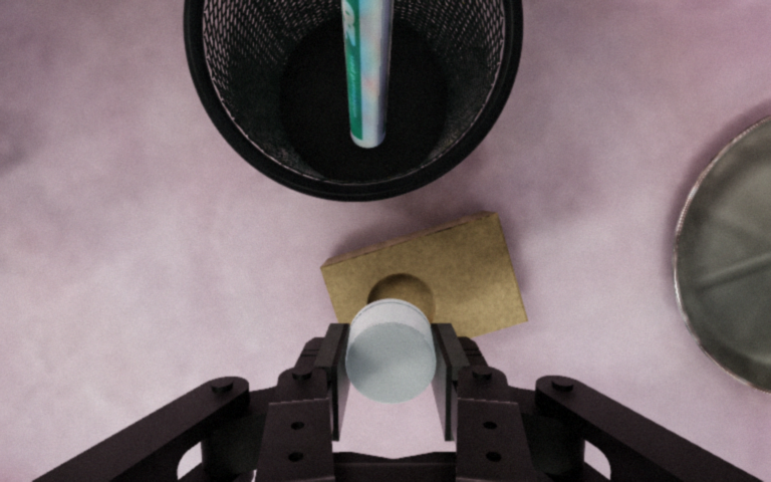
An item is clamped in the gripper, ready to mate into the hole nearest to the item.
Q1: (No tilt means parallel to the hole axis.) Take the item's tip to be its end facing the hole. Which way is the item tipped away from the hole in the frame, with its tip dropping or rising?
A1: rising
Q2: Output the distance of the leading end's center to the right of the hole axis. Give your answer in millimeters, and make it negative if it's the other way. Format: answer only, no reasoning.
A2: -4.8
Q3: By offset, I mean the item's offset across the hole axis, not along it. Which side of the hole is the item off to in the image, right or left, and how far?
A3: Left, 4.8 mm
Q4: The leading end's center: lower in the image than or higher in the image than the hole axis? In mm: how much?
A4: Lower, 1.6 mm
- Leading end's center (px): [390, 337]
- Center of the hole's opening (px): [401, 307]
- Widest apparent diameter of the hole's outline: 69 px
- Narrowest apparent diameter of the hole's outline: 67 px
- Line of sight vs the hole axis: 14.8°
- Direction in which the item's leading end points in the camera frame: [0.01, -0.24, 0.97]
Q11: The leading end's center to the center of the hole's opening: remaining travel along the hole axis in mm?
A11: Can't tell exactly when looking along the axis: roughly 33 to 53 mm. A look from the side would settle it.
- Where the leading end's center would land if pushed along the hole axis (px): [390, 311]
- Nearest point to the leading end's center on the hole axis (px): [403, 333]
